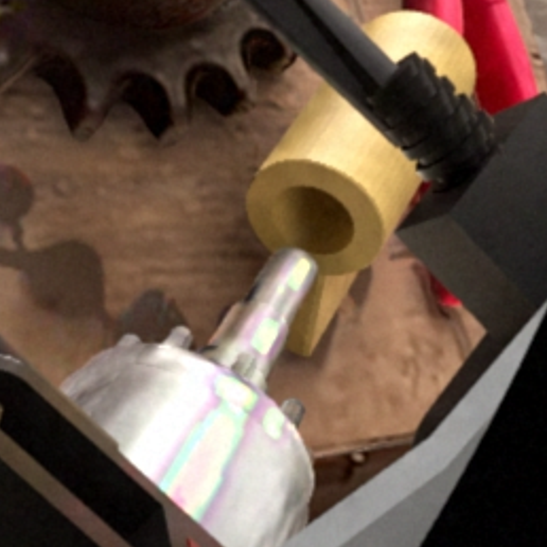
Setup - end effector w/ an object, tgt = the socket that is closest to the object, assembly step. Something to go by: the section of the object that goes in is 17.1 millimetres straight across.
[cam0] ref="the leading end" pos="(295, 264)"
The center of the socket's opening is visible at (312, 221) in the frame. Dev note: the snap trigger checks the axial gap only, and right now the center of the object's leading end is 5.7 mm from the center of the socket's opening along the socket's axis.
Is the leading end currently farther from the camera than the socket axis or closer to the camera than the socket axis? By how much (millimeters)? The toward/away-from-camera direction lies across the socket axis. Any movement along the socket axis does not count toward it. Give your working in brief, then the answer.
Leading end at (295, 264), socket at (312, 221)
Gap along the axis ≈ 5.7 mm
Pushed straight in, it lands at (305, 248)
Its miss has a component of 27.5 px farther from the camera
Scale that way ≈ 3.14 px/mm
Offset = 27.5 / 3.14 = 8.8 mm
Answer: farther, 8.8 mm
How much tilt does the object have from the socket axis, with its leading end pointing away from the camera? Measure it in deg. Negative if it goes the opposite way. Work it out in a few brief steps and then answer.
Leading end at (295, 264)
50 mm back along its center line: (203, 417)
If it were straight, that would be at (194, 421)
The difference has a component of 7.6 px closer to the camera
At about 2.61 px/mm, that's 7.6 / 2.61 = 2.9 mm
Its tail end leans asin(2.9 / 50) = 3° that way, so its leading end points farther from the camera
Answer: 3
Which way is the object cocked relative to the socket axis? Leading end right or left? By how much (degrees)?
left, 1 deg
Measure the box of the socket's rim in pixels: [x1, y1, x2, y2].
[271, 185, 354, 254]
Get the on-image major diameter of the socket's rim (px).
87 px
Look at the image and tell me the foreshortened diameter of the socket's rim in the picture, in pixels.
62 px
